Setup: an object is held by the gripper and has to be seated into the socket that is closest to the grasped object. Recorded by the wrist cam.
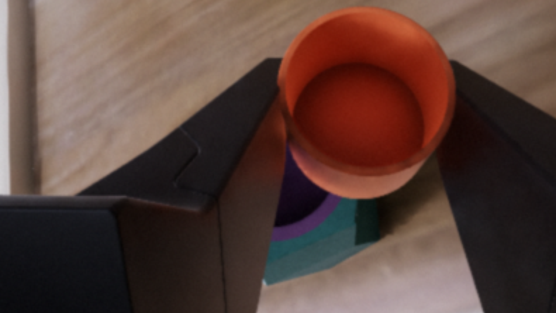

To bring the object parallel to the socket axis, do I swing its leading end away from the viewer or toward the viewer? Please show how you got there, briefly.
Leading end at (357, 126)
20 mm back along its center line: (364, 94)
If it were straight, that would be at (359, 77)
The difference has a component of 16.7 px toward the viewer
At about 5.26 px/mm, that's 16.7 / 5.26 = 3.2 mm
Its back end leans asin(3.2 / 20) = 9° that way, so its leading end points away from the viewer
Answer: toward
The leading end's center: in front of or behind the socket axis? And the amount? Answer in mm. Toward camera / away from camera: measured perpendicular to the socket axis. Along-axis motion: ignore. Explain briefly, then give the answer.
Leading end at (357, 126), socket at (274, 162)
Gap along the axis ≈ 34.1 mm
Pushed straight in, it lands at (354, 183)
Its miss has a component of 30.0 px toward the viewer
Scale that way ≈ 3.88 px/mm
Offset = 30.0 / 3.88 = 7.7 mm
Answer: 7.7 mm in front
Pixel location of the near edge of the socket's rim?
(278, 226)
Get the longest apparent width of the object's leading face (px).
144
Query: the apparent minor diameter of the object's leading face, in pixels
138
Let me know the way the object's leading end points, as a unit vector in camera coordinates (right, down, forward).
[0.03, 0.44, 0.90]
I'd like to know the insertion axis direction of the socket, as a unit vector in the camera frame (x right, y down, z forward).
[0.06, 0.57, 0.82]
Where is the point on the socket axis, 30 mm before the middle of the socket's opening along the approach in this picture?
(260, 111)
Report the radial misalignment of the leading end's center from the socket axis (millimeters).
20.9
